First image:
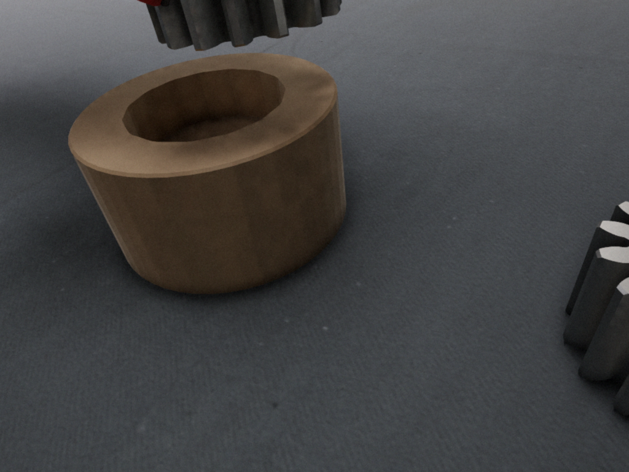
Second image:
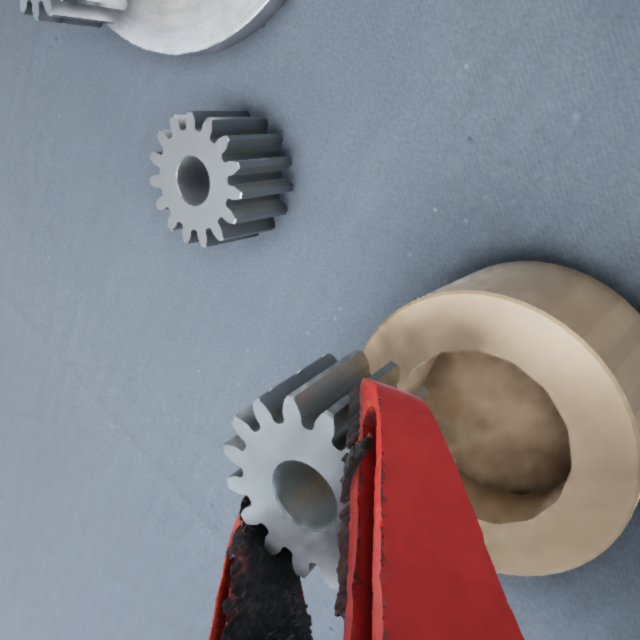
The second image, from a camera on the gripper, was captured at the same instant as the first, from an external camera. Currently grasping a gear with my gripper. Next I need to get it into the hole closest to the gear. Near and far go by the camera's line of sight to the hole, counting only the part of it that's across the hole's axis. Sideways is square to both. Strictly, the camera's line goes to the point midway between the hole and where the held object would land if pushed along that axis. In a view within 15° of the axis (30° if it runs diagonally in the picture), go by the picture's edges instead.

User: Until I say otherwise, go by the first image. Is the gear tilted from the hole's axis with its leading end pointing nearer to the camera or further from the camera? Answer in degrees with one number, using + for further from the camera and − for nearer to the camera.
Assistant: -4
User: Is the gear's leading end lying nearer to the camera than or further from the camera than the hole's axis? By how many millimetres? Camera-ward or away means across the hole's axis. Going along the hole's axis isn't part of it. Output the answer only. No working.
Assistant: Nearer, 8.3 mm
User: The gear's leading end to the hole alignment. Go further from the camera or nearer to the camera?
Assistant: Further
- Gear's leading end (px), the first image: (251,21)
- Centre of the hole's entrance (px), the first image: (204,101)
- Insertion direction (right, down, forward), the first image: [0.11, 0.75, 0.65]
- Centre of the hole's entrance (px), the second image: (475,438)
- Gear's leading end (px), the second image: (368,437)
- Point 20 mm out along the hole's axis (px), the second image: (436,475)
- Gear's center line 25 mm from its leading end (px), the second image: (305,495)
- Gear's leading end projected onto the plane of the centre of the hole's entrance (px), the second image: (411,406)
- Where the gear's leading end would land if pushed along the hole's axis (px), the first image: (266,102)
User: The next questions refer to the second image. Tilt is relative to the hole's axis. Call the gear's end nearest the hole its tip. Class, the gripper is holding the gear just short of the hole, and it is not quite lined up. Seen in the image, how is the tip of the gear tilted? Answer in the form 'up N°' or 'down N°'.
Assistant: up 4°
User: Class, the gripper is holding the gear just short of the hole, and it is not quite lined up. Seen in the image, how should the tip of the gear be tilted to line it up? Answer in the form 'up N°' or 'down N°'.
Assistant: down 4°
